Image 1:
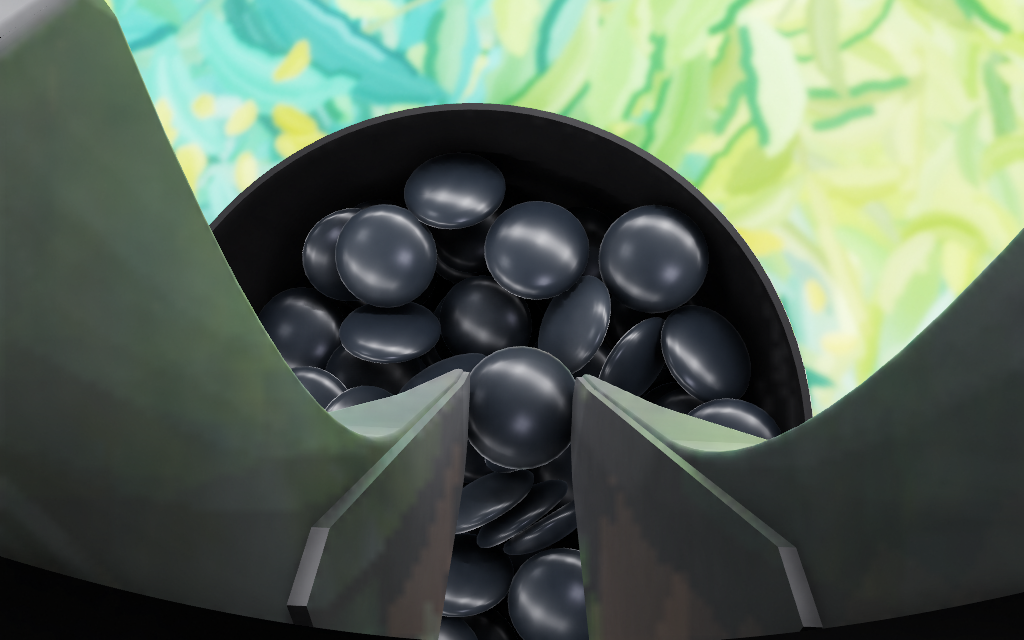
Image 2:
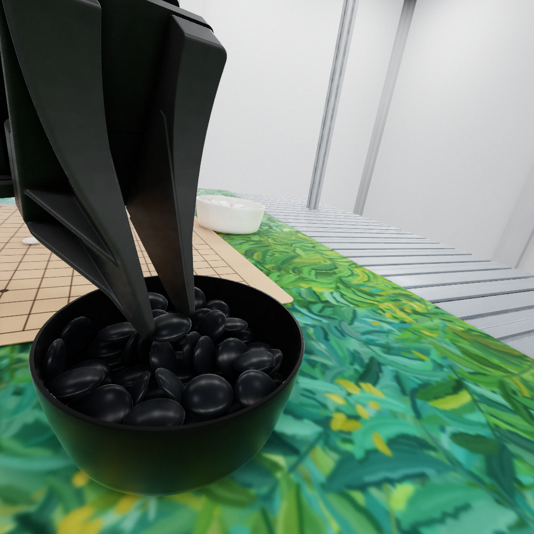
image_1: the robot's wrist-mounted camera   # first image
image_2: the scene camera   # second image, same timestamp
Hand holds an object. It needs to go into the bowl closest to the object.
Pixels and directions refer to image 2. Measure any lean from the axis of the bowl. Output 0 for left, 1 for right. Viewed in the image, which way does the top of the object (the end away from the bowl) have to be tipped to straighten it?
1

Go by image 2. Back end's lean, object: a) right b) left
b

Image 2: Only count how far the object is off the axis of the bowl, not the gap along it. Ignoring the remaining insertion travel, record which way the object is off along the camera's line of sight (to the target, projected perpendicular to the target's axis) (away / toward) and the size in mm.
Toward, 10 mm

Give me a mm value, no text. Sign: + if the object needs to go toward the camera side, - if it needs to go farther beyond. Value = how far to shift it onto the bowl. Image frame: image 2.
-10

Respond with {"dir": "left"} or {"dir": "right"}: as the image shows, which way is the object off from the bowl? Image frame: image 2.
{"dir": "left"}

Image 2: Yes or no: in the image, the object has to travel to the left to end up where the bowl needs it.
No
